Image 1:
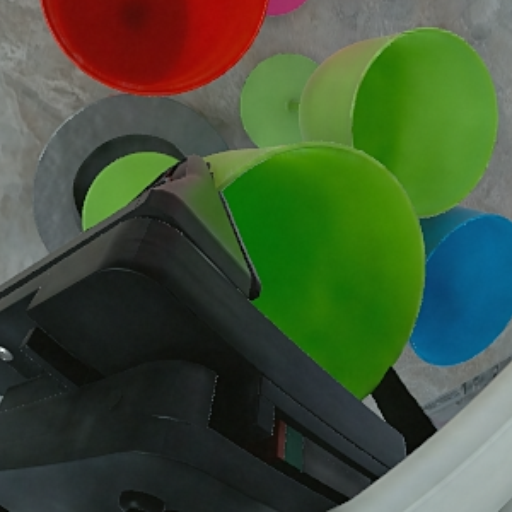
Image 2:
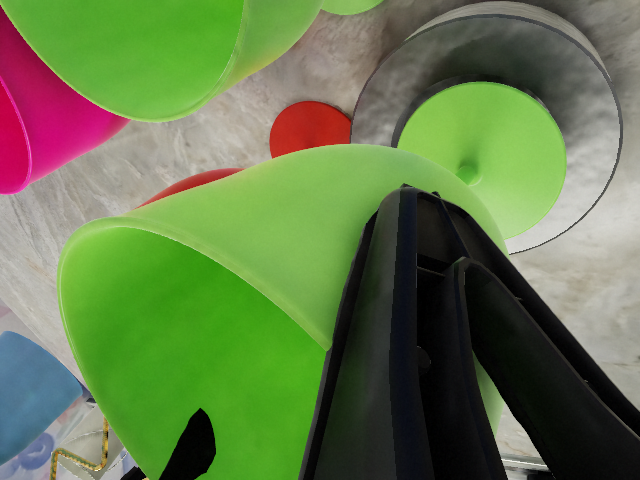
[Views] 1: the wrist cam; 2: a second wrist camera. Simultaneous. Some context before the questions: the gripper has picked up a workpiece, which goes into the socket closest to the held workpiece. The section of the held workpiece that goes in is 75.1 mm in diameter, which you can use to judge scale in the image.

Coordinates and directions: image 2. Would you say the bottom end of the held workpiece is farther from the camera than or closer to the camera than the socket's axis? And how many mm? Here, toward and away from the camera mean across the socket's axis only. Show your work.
Image 2: leading end at [472, 167], socket at [468, 156]
Image 1: leading end at [148, 218], socket at [138, 200]
Let g be the gap along the axis, d the offset away from image 2's camera, and s the offset to the right in image 2
s ≈ 3.6 mm
In image 2 it looks 4.5 mm out along the axis: 0.41 g + 0.91 d - 0.02 s = 4.5
In image 1 it looks 11.4 mm out along the axis: 0.25 g - 0.6 d + 0.76 s = 11.4
Solving: g = 22.4 mm, d = -5.1 mm
Final answer: Closer, 5.1 mm
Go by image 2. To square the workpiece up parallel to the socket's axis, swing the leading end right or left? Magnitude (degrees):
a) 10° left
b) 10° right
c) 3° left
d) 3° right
a
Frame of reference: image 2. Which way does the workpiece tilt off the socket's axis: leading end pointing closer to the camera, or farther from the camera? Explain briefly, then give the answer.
Leading end at [472, 167]
50 mm back along its center line: [437, 205]
If it were straight, that would be at [456, 225]
The difference has a component of 12.2 px closer to the camera
At about 2.29 px/mm, that's 12.2 / 2.29 = 5.3 mm
Its back end leans asin(5.3 / 50) = 6° that way, so its leading end points farther from the camera
Final answer: Farther
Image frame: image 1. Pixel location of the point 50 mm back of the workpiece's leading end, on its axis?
[176, 232]
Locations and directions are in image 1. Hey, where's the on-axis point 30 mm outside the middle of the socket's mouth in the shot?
[142, 213]
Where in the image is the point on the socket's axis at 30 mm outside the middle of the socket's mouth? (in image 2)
[459, 183]
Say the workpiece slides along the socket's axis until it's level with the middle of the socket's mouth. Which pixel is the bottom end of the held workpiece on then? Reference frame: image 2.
[478, 148]
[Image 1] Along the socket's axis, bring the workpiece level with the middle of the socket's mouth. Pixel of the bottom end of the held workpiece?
[144, 208]
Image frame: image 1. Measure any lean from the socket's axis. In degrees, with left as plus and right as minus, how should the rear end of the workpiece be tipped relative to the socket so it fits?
+9°
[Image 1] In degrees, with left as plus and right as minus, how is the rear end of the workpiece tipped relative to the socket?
-9°
